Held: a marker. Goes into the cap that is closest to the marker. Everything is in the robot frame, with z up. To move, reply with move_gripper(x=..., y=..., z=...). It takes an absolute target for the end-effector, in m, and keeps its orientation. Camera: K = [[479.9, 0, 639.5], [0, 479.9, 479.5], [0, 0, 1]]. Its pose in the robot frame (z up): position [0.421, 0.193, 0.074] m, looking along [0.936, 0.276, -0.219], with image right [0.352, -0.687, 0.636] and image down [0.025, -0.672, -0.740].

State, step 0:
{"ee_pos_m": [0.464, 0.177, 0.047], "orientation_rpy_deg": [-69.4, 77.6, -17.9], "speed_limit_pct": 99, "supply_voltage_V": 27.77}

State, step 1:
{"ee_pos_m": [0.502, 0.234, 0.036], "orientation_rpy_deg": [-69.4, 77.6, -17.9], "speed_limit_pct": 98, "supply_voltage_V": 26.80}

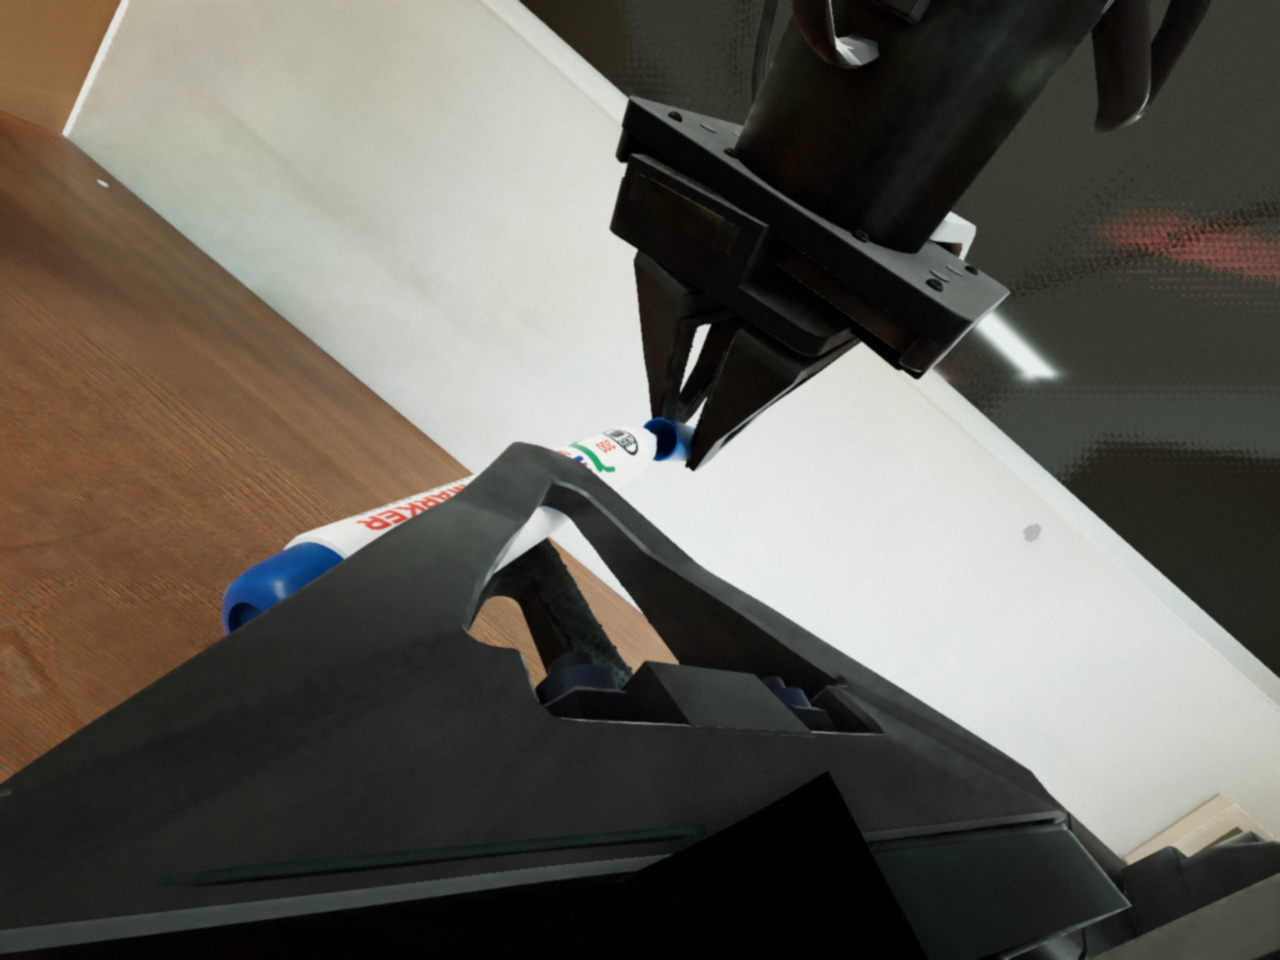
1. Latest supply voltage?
26.80 V
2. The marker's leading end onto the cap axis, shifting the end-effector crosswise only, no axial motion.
move_gripper(x=0.502, y=0.233, z=0.036)
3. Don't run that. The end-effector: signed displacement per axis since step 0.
[0.038, 0.057, -0.011]
